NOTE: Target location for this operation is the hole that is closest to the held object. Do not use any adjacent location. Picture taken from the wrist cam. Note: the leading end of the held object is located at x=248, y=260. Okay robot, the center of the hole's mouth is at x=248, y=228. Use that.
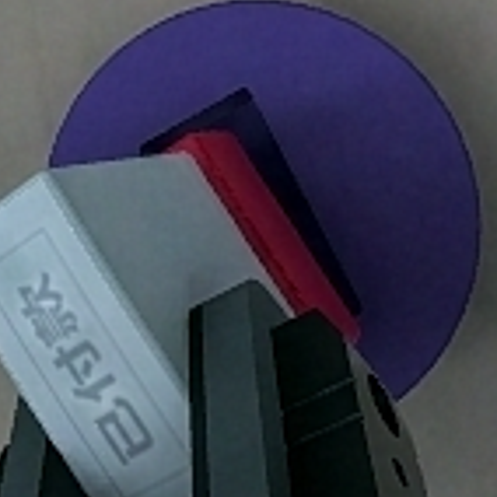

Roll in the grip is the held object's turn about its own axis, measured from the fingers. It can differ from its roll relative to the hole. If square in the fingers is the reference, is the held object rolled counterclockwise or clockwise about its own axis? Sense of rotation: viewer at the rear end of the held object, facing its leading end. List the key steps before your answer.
Across its leading end, its midline runs from x=183, y=160 to x=314, y=360
Square in the fingers, that would run from x=194, y=154 to x=303, y=366
So it's rolled about 6° counterclockwise
So: counterclockwise

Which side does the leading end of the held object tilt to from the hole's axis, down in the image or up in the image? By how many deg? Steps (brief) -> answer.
Leading end at x=248, y=260
50 mm back along its center line: x=142, y=331
If it were straight, that would be at x=139, y=317
The difference has a component of 13.8 px down in the image
At about 9.19 px/mm, that's 13.8 / 9.19 = 1.5 mm
Its rear end leans asin(1.5 / 50) = 2° that way, so its leading end points up in the image
So: up, 2°

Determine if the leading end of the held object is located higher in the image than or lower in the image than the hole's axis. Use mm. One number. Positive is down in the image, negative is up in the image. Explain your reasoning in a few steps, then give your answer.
Leading end at x=248, y=260, hole at x=248, y=228
Gap along the axis ≈ 3.2 mm
Pushed straight in, it lands at x=253, y=258
Its miss has a component of 30.4 px down in the image
Scale that way ≈ 6.17 px/mm
Offset = 30.4 / 6.17 = 4.9 mm
So: 4.9

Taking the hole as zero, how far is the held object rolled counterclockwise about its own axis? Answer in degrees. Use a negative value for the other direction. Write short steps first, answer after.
Across its leading end, its midline runs from x=183, y=160 to x=314, y=360
Matched to the hole, that would run from x=193, y=154 to x=304, y=365
So it's rolled about 6° counterclockwise
So: 6
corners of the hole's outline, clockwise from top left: x=137, y=146, x=246, y=85, x=364, y=311, x=249, y=367
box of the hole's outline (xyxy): [137, 85, 364, 367]
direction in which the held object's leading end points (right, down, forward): [0.22, 0.00, 0.98]
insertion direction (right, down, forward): [0.22, 0.03, 0.97]
